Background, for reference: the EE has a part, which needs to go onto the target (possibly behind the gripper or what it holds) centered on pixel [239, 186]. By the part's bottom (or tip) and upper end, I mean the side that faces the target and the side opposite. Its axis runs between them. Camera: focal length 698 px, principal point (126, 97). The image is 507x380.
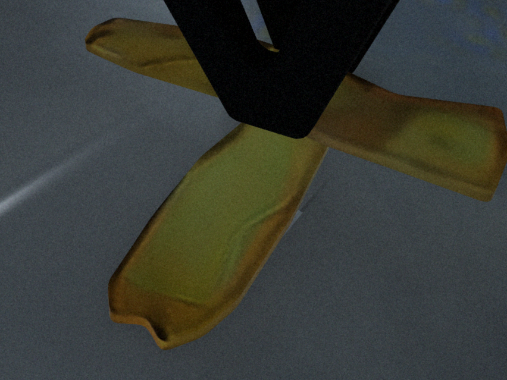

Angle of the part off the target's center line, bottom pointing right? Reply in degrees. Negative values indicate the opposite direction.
1.4

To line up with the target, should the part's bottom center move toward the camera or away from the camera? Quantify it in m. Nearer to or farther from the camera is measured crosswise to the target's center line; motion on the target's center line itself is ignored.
0.005 m toward

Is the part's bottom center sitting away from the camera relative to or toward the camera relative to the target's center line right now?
away
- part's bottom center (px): (273, 86)
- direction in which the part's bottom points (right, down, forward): [0.06, 0.80, 0.60]
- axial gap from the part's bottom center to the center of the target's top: 0.022 m
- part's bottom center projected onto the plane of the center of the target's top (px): (263, 173)
